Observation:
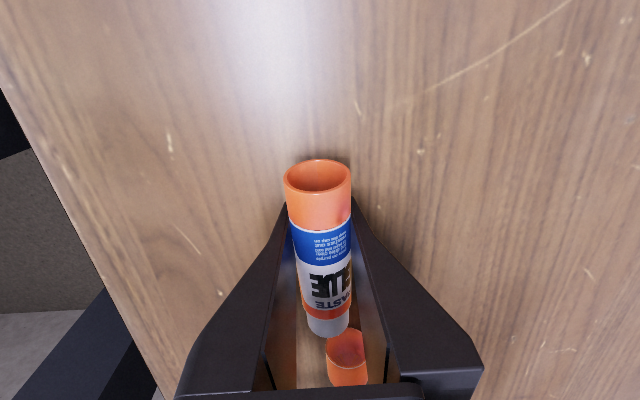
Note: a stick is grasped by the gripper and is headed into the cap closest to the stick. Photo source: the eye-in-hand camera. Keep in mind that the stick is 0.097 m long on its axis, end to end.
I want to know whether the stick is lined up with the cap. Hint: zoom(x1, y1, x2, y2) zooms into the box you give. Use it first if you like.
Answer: zoom(230, 140, 450, 360)
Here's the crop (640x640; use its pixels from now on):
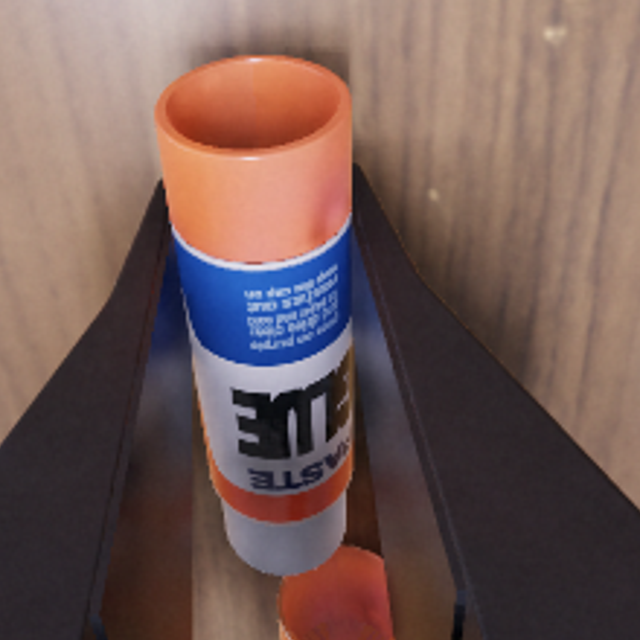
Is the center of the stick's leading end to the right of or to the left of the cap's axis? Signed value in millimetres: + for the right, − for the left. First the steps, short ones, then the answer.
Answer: Leading end at (285, 518), cap at (342, 600)
Gap along the axis ≈ 23.1 mm
Pushed straight in, it lands at (291, 593)
Its miss has a component of 50.4 px to the left
Scale that way ≈ 4.76 px/mm
Offset = 50.4 / 4.76 = 10.6 mm
Answer: -10.6
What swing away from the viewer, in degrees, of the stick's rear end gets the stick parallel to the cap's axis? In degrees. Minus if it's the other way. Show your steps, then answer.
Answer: If it were straight, the stick would be seen about 40° from end-on
It's seen about 33° from end-on
Its rear end leans 40 - 33 = 7° toward the viewer, so its leading end points away from the viewer
Answer: 7
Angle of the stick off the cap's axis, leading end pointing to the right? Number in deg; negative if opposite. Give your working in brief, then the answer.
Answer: Leading end at (285, 518)
50 mm back along its center line: (271, 342)
If it were straight, that would be at (270, 316)
The difference has a component of 0.7 px to the right
At about 5.92 px/mm, that's 0.7 / 5.92 = 0.1 mm
Its rear end leans asin(0.1 / 50) = 0° that way
Answer: 0
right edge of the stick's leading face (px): (346, 515)
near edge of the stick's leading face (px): (287, 575)
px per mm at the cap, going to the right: 4.8
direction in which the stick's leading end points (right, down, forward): [0.06, 0.81, 0.58]
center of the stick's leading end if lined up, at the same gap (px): (339, 523)
